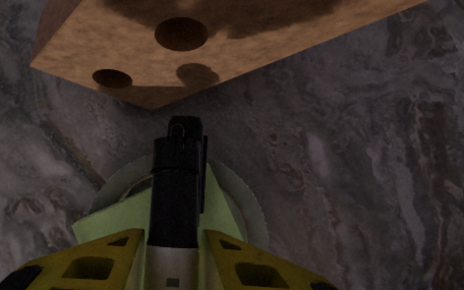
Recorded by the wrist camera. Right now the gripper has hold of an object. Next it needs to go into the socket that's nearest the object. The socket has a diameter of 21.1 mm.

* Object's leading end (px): (177, 124)
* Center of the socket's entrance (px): (181, 35)
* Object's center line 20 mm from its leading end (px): (175, 179)
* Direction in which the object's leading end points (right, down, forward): [0.05, -0.95, 0.31]
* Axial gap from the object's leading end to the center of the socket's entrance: 36.0 mm
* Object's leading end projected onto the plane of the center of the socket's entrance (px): (181, 38)
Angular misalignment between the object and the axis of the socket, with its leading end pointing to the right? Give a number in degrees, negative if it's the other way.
0
